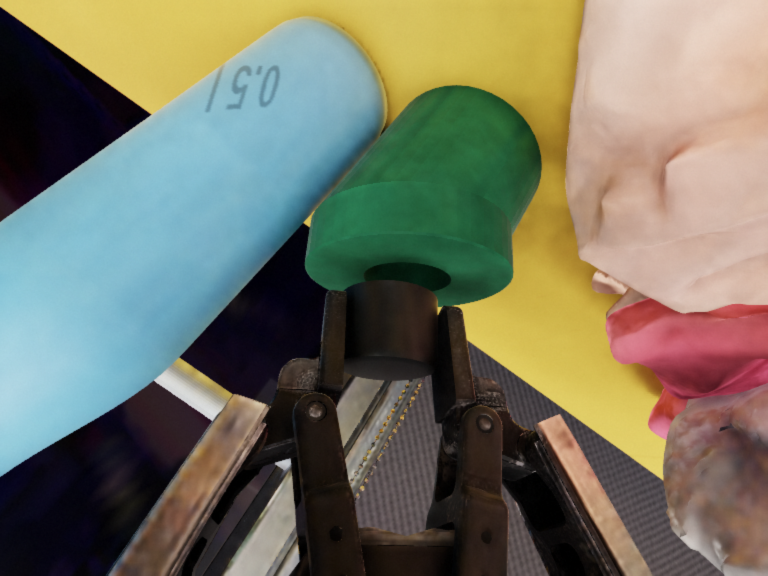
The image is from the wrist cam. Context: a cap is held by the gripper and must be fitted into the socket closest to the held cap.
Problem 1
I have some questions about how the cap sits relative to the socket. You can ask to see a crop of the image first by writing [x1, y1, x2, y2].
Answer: [280, 180, 530, 430]
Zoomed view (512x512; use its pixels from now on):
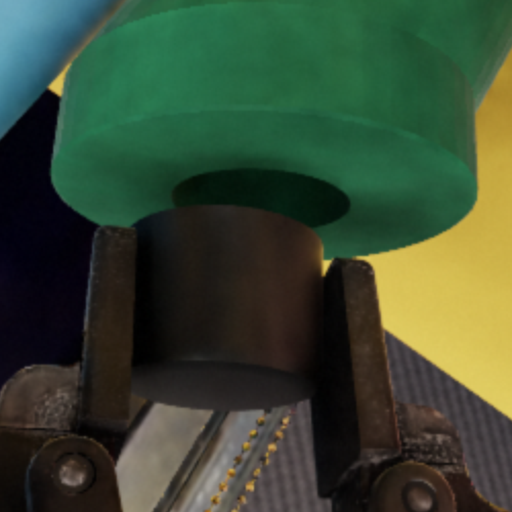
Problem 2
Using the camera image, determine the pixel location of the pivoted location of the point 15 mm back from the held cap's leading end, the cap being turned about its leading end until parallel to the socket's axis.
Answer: (217, 324)
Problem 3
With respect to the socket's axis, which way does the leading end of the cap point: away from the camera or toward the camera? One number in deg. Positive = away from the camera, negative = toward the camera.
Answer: 5
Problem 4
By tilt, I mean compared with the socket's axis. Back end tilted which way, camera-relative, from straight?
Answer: Toward the camera.
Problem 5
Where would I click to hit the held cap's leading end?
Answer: (223, 247)
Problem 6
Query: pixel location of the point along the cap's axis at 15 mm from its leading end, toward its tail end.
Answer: (219, 323)
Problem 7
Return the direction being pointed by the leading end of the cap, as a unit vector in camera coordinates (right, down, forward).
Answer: [0.05, -0.91, 0.41]
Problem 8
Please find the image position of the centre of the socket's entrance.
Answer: (260, 203)
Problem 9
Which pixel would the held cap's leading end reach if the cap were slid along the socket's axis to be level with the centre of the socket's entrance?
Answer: (228, 171)
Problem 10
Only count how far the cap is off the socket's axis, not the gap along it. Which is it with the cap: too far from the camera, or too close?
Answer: Too close to the camera, 16.9 mm.
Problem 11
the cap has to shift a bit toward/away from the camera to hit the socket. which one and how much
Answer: away, 16.9 mm
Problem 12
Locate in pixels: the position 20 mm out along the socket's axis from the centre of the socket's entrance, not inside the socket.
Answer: (255, 293)
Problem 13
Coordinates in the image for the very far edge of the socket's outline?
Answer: (256, 231)
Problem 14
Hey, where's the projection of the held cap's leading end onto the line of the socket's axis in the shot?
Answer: (256, 273)
